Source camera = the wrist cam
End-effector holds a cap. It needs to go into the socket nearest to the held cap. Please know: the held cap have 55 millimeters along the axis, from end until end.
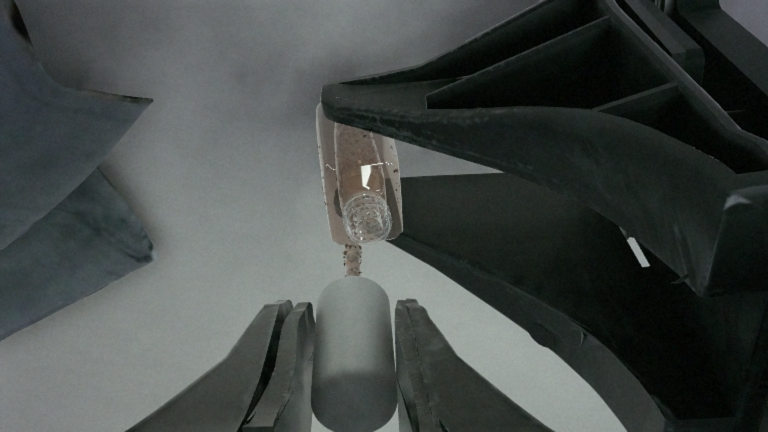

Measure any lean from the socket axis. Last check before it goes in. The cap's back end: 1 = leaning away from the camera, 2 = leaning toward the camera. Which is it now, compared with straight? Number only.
2

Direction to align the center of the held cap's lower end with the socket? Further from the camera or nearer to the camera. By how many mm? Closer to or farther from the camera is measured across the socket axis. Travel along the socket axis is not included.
Further, 3 mm

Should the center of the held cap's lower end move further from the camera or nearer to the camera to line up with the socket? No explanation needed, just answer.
Further

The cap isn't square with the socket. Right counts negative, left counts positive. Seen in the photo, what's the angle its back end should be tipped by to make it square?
-3°

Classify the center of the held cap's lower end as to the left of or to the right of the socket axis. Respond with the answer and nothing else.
Left

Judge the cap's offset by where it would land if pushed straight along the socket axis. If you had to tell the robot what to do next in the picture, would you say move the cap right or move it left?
I'd say move it right.

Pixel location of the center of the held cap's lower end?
[352, 247]

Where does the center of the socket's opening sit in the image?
[369, 229]

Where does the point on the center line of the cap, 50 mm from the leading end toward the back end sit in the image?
[353, 389]

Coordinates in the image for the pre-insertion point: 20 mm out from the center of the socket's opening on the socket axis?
[377, 280]

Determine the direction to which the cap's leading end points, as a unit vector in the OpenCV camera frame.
[-0.04, -0.45, 0.89]

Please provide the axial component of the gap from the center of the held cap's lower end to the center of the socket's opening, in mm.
11 mm

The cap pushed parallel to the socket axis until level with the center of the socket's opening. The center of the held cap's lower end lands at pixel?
[349, 221]
